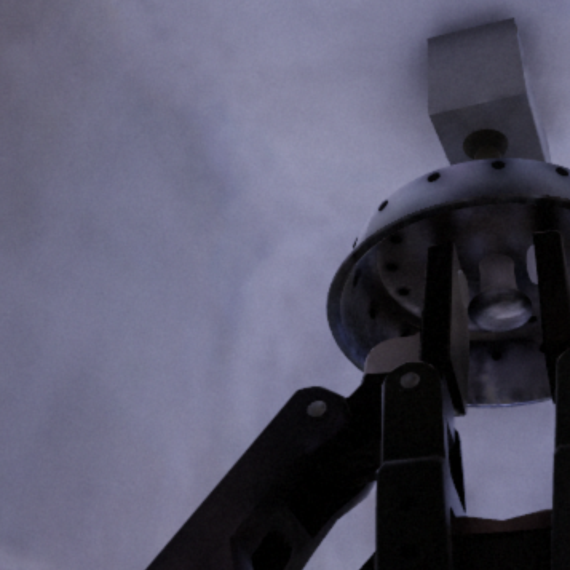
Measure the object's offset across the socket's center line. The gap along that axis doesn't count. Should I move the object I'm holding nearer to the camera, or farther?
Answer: I should move it nearer.

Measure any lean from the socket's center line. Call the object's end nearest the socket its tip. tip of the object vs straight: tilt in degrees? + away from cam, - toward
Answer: +6°

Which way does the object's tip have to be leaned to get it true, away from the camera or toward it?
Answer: Toward

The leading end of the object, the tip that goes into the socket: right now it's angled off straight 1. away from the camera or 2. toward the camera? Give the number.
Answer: 1
